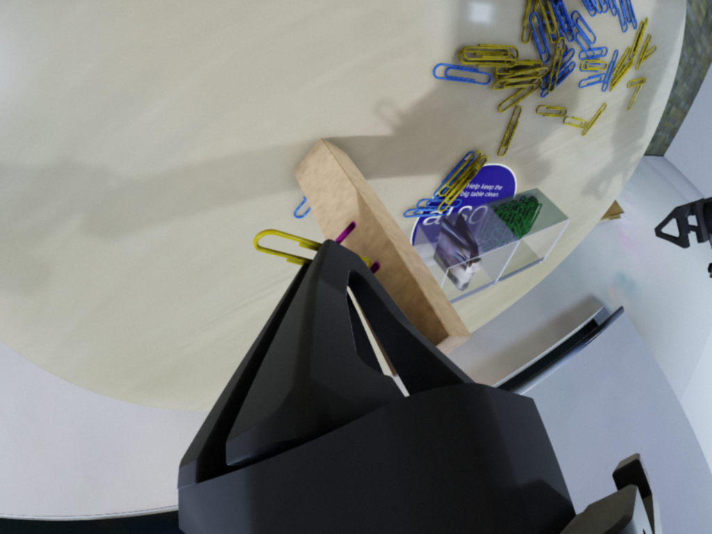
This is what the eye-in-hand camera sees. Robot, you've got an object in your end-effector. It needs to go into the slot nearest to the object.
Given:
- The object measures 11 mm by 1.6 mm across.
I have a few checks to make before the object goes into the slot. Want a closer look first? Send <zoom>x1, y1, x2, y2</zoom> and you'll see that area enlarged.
<zoom>280, 180, 430, 330</zoom>
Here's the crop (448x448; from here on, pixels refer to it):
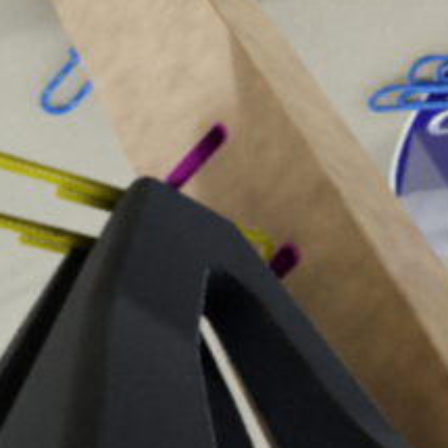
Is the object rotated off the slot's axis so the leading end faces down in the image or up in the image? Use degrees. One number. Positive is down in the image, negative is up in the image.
-1
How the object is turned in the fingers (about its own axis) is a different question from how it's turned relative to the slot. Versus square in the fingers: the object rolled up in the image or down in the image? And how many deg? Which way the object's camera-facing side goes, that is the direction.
Down, 1°
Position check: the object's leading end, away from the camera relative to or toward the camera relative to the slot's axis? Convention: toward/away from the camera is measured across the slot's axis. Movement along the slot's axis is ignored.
Toward
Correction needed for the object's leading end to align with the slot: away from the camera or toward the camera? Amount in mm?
Away, 3 mm
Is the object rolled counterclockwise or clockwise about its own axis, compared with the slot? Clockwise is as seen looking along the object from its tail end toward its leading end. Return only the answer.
Clockwise
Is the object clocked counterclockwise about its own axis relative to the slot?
No
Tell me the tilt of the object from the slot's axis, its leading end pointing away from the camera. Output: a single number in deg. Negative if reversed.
0
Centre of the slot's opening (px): (261,282)
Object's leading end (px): (261,266)
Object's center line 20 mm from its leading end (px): (149,237)
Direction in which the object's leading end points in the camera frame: [0.67, 0.18, 0.72]
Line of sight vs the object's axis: 41°
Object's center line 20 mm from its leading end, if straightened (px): (151,234)
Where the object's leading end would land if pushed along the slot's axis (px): (284,273)
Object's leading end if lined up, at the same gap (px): (238,275)
